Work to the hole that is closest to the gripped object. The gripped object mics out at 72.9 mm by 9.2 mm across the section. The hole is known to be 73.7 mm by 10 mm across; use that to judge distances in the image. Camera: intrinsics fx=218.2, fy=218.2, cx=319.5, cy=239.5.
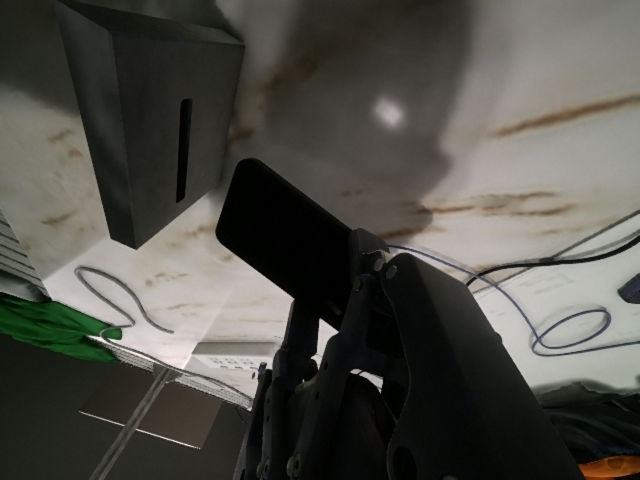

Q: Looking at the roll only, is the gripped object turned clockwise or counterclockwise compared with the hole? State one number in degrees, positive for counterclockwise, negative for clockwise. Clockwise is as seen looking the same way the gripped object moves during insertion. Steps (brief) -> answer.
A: Across its leading end, its midline runs from (217, 231) to (241, 158)
Matched to the hole, that would run from (219, 230) to (239, 158)
So it's rolled about 4° clockwise
Answer: -4

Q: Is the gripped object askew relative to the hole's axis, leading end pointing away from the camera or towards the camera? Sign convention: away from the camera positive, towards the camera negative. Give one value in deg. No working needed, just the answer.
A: 9

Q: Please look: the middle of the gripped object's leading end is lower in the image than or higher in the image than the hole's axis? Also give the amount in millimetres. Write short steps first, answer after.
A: Leading end at (228, 199), hole at (183, 158)
Gap along the axis ≈ 35.7 mm
Pushed straight in, it lands at (175, 171)
Its miss has a component of 15.7 px down in the image
Scale that way ≈ 1.56 px/mm
Offset = 15.7 / 1.56 = 10.1 mm
Answer: 10.1 mm lower

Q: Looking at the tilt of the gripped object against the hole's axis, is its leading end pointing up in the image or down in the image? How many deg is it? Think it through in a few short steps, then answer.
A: Leading end at (228, 199)
50 mm back along its center line: (288, 244)
If it were straight, that would be at (295, 234)
The difference has a component of 11.8 px down in the image
At about 1.46 px/mm, that's 11.8 / 1.46 = 8.1 mm
Its rear end leans asin(8.1 / 50) = 9° that way, so its leading end points up in the image
Answer: 9° up
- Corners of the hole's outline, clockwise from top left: (180, 100), (192, 97), (184, 197), (175, 204)
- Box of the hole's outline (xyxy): [175, 97, 192, 204]
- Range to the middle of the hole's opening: 17.3 cm
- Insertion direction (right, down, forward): [-0.87, -0.46, -0.17]
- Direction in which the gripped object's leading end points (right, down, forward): [-0.80, -0.60, -0.01]
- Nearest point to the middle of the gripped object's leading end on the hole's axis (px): (235, 186)
